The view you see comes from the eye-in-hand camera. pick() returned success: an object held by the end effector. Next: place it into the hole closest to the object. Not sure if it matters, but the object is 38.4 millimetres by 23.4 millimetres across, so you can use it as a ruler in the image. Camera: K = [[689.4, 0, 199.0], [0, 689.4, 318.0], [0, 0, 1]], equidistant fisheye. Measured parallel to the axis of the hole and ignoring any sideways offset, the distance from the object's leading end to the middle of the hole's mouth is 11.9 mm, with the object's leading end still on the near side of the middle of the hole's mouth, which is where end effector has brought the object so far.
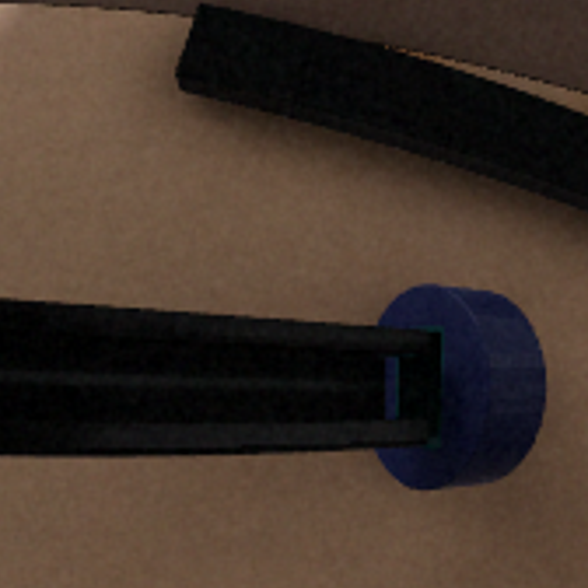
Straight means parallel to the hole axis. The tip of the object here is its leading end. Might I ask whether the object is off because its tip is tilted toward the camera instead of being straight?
No
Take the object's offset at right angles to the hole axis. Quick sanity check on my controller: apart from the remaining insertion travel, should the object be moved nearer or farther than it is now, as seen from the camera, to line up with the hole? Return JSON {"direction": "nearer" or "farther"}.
{"direction": "farther"}
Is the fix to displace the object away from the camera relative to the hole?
Yes
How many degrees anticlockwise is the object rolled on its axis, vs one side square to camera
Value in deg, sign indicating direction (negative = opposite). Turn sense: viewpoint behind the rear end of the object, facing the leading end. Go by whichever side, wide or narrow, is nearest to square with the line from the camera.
+1
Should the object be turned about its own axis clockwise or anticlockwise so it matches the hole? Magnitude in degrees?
Clockwise, 2°
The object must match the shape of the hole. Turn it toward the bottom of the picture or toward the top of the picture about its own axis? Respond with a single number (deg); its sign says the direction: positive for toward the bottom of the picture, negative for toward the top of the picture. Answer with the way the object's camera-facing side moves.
+2
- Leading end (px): [405, 388]
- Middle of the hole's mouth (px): [418, 387]
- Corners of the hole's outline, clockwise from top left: [399, 333], [441, 330], [438, 445], [396, 439]
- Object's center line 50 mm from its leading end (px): [281, 387]
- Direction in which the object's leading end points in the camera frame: [0.91, 0.06, 0.42]
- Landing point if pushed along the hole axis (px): [431, 388]
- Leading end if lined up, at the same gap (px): [392, 387]
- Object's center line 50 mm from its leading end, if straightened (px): [275, 387]
